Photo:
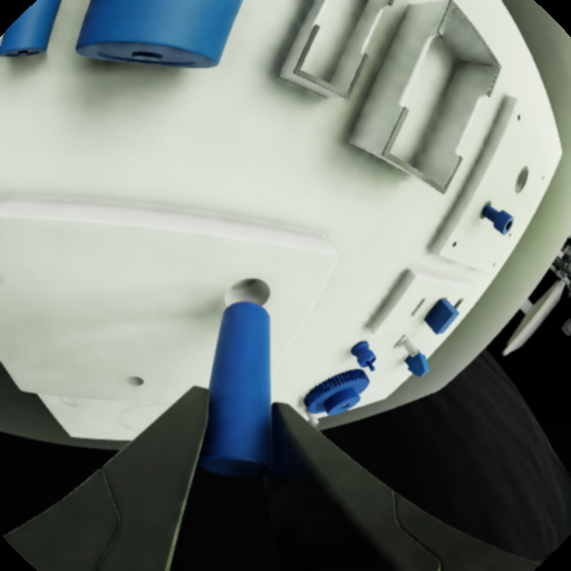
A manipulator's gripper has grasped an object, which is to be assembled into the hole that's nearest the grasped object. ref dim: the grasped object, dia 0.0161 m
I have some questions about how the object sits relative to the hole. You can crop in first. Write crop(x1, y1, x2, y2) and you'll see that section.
crop(70, 220, 400, 550)
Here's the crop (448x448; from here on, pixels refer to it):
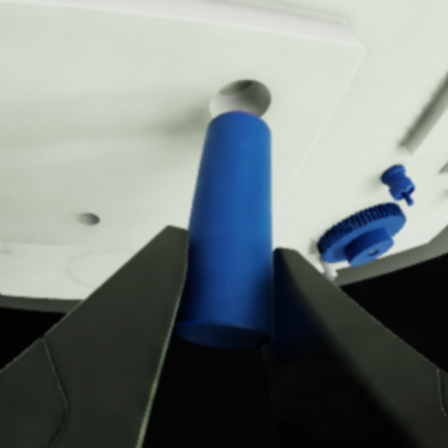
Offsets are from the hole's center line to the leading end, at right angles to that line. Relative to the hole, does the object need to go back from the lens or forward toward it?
Back from the lens, 1.3 mm.
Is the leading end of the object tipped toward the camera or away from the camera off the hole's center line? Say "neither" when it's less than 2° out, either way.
Away
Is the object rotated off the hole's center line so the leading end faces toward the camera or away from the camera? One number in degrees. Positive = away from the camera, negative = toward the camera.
+10
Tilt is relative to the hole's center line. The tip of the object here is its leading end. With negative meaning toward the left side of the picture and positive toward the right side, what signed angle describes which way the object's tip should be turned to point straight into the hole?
-16°
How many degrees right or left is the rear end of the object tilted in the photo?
16° left.
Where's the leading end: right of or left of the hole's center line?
Left
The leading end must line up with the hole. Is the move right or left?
Right
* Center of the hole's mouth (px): (241, 104)
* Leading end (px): (239, 135)
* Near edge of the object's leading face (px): (231, 109)
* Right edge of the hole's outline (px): (270, 94)
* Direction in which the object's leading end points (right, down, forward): [-0.05, -0.57, 0.82]
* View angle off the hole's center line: 45°
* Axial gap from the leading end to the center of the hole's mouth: 11.3 mm
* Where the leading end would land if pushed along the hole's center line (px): (229, 104)
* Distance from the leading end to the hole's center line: 3.3 mm
